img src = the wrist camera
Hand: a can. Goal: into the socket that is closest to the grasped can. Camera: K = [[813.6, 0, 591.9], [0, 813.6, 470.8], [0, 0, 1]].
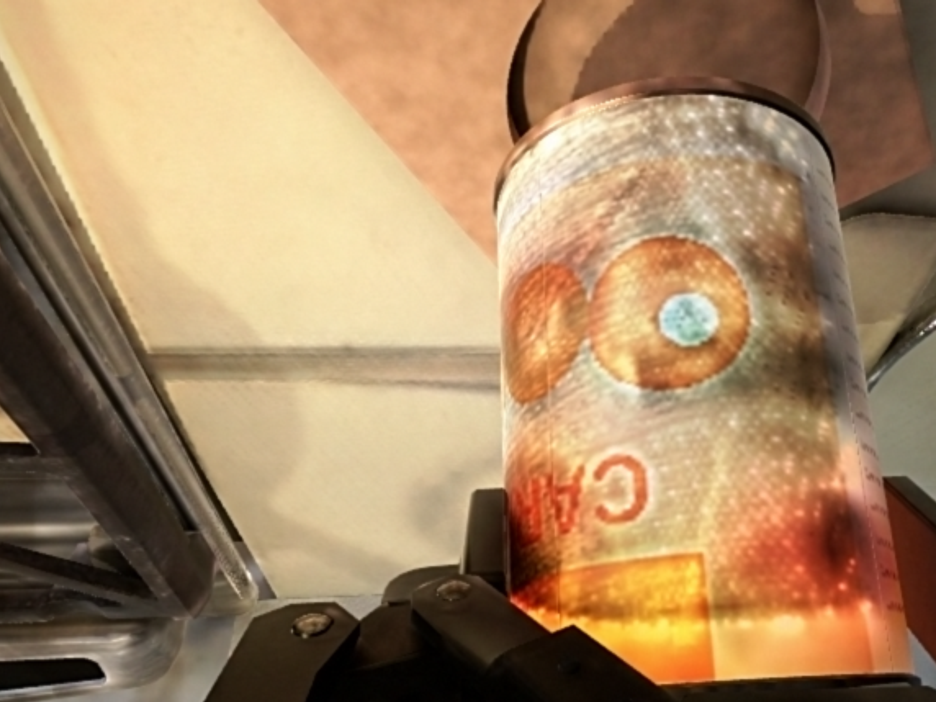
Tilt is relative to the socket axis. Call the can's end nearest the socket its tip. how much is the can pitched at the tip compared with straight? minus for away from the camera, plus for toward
+17°
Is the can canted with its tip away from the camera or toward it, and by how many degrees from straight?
Tip toward the camera, 17°
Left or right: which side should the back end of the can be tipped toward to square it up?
Right
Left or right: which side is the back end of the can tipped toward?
Left
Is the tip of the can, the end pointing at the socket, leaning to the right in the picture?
Yes
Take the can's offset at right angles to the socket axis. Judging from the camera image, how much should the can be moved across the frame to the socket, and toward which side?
6.4 mm toward the right
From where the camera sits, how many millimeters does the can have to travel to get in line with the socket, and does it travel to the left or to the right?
6.4 mm, to the right
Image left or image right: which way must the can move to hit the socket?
Image right
